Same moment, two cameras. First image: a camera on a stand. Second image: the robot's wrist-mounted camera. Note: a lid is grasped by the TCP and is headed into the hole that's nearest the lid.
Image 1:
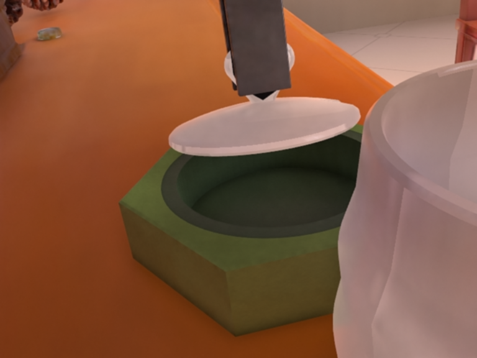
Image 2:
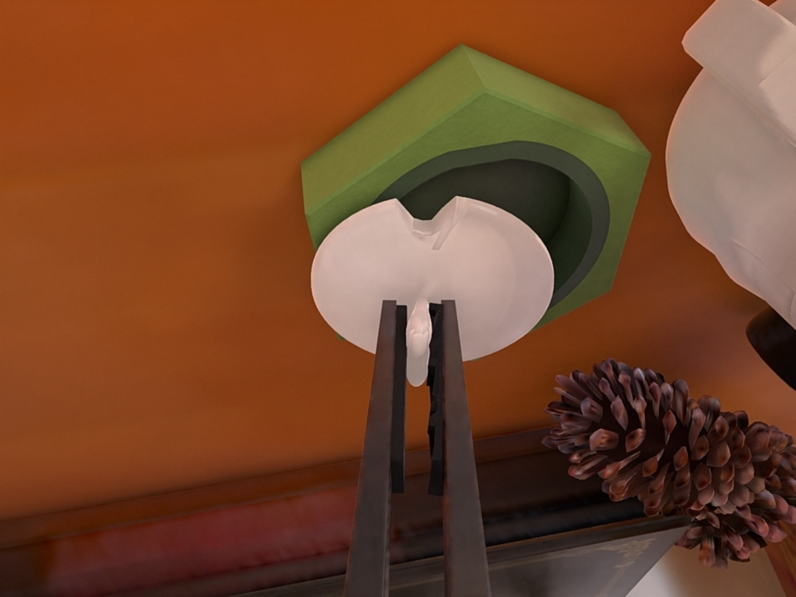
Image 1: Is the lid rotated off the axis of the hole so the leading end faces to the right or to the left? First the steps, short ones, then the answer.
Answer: Leading end at (263,129)
10 mm back along its center line: (260,104)
If it were straight, that would be at (261,105)
The difference has a component of 1.2 px to the left
At about 2.57 px/mm, that's 1.2 / 2.57 = 0.5 mm
Its back end leans asin(0.5 / 10) = 3° that way, so its leading end points to the right
Answer: right
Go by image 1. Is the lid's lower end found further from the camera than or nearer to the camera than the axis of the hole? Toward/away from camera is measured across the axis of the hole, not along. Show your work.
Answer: Image 1: leading end at (263,129), hole at (277,169)
Image 2: leading end at (430,287), hole at (478,258)
Let g be the gap along the axis, d the offset away from image 1's camera, and s the offset to the right in image 1
s ≈ -3.9 mm
In image 1 it looks 16.3 mm out along the axis: 0.88 g + 0.47 d + 0.01 s = 16.3
In image 2 it looks -17.2 mm across the axis (right is positive): -0.88 d + 0.48 s = -17.2
Solving: g = 9.3 mm, d = 17.4 mm
Answer: further
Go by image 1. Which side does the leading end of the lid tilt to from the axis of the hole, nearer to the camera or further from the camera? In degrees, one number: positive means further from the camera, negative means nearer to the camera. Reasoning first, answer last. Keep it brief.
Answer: If it were straight, the lid would be seen about 67° from end-on
It's seen about 78° from end-on
Its back end leans 78 - 67 = 11° further from the camera, so its leading end points nearer to the camera
Answer: -11
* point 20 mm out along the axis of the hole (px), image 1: (273,119)
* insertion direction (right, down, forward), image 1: [0.11, 0.87, 0.48]
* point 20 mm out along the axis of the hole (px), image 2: (495,302)
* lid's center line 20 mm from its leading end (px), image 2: (430,337)
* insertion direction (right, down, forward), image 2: [-0.16, -0.73, 0.66]
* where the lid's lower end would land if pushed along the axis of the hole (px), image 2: (425,267)
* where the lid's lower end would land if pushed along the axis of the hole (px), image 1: (265,150)
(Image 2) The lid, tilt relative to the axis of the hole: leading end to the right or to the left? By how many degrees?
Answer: right, 11°
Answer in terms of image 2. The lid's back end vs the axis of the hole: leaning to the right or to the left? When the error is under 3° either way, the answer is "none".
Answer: left
